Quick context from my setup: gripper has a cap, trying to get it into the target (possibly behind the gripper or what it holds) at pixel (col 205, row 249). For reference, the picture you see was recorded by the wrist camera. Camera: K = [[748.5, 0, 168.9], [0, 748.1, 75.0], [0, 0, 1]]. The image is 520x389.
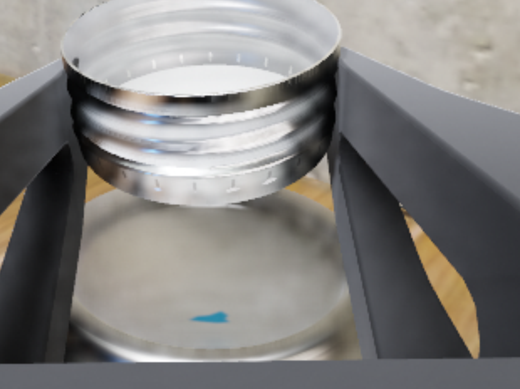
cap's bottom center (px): (204, 133)
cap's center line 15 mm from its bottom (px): (199, 42)
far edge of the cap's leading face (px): (205, 77)
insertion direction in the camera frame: [0.00, 0.94, 0.34]
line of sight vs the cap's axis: 58.6 degrees
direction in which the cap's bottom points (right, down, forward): [0.07, 0.89, 0.45]
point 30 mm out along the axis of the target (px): (208, 70)
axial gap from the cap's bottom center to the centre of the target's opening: 19.8 mm
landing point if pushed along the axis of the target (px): (203, 247)
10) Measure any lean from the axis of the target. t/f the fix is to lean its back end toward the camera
false
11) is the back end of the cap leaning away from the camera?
no
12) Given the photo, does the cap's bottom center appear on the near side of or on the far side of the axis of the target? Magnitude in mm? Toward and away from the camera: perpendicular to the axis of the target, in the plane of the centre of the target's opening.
far side, 0.4 mm
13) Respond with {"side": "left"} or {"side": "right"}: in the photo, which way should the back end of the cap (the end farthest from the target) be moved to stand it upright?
{"side": "right"}
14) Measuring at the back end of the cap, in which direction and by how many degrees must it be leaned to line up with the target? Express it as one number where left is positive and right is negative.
-3.3°
